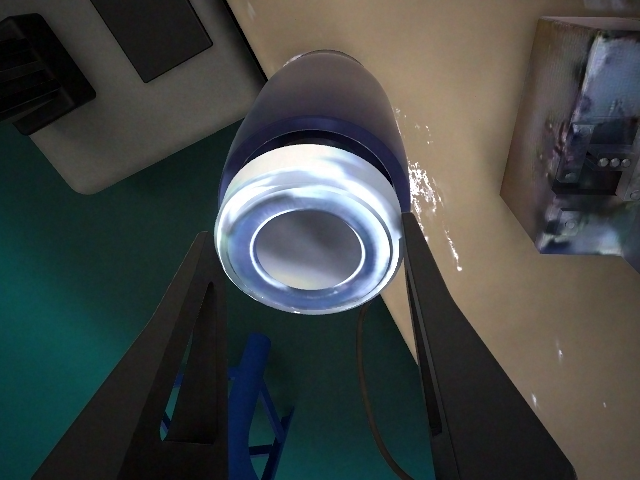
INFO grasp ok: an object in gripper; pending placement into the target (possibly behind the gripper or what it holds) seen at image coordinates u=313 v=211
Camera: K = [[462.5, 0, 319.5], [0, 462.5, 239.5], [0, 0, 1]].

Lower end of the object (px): (311, 224)
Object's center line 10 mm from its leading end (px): (309, 243)
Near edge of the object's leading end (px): (320, 144)
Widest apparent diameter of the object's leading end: 180 px
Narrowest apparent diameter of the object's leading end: 142 px
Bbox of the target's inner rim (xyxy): [230, 129, 396, 279]
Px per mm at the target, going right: 2.7
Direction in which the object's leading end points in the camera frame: [0.04, -0.64, 0.77]
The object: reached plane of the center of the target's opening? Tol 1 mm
No
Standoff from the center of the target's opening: 17.7 mm
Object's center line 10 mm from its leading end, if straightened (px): (309, 239)
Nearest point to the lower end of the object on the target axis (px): (311, 234)
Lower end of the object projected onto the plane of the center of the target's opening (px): (313, 202)
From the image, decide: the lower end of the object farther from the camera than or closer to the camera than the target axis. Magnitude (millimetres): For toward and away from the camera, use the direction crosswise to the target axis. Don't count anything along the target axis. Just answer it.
3.9 mm closer
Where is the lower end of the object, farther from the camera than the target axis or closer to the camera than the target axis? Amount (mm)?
3.9 mm closer
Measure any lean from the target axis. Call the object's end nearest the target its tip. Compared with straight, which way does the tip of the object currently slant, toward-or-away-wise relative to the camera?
Toward the camera
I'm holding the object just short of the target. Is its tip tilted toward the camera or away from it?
Toward the camera.
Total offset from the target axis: 3.9 mm
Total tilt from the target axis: 9.7°
